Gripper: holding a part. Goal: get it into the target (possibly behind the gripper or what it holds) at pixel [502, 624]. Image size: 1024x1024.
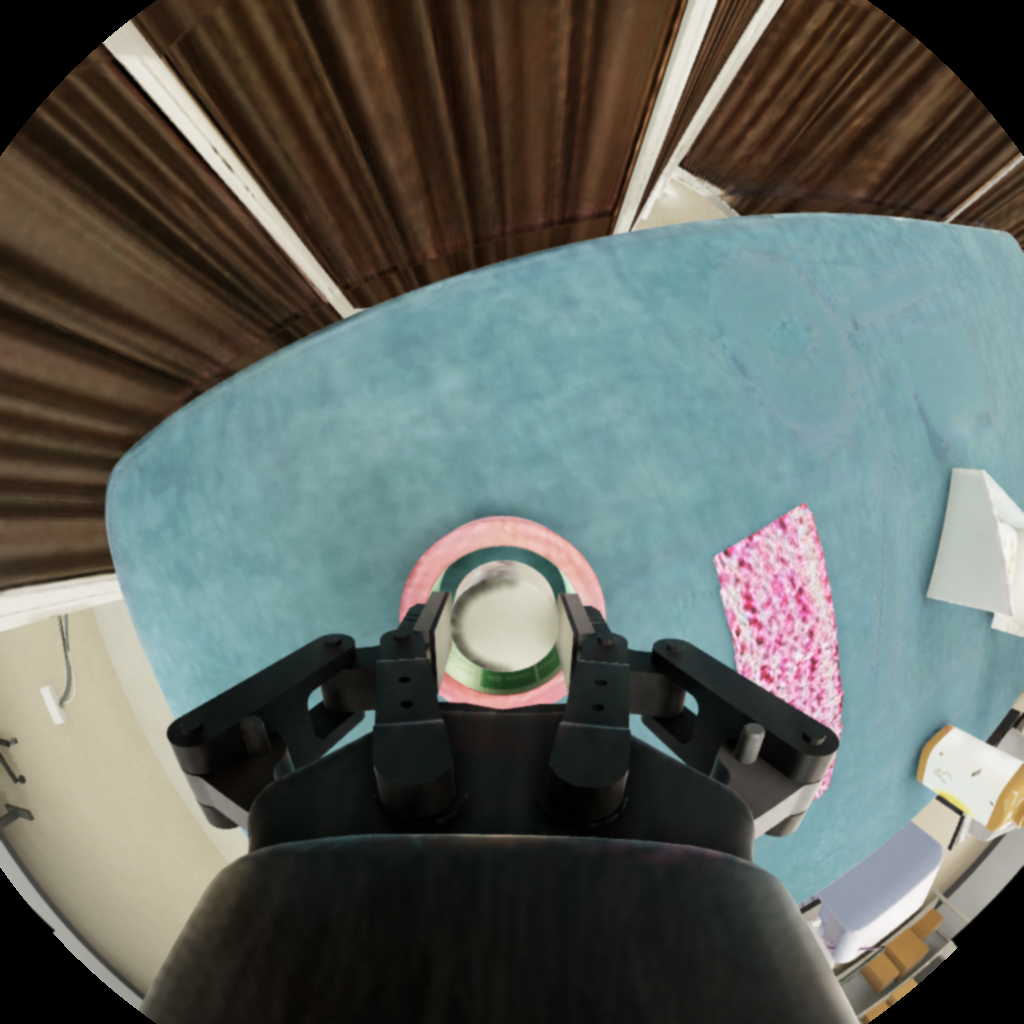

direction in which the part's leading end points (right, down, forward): [-0.01, -0.25, 0.97]
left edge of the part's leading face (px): (454, 605)
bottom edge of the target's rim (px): (503, 696)
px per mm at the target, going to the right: 2.1
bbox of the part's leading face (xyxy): [454, 559, 554, 648]

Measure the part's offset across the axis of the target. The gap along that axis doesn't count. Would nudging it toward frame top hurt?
Yes
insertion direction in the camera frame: [-0.02, -0.03, 1.00]

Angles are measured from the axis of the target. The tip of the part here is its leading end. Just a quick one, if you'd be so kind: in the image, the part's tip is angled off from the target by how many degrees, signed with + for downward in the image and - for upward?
-13°

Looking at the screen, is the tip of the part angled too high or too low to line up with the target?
Too high
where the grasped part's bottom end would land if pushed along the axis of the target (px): (504, 591)
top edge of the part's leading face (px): (504, 559)
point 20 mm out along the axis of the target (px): (502, 637)
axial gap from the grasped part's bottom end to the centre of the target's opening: 27.9 mm
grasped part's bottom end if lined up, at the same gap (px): (502, 643)
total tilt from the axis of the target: 13°
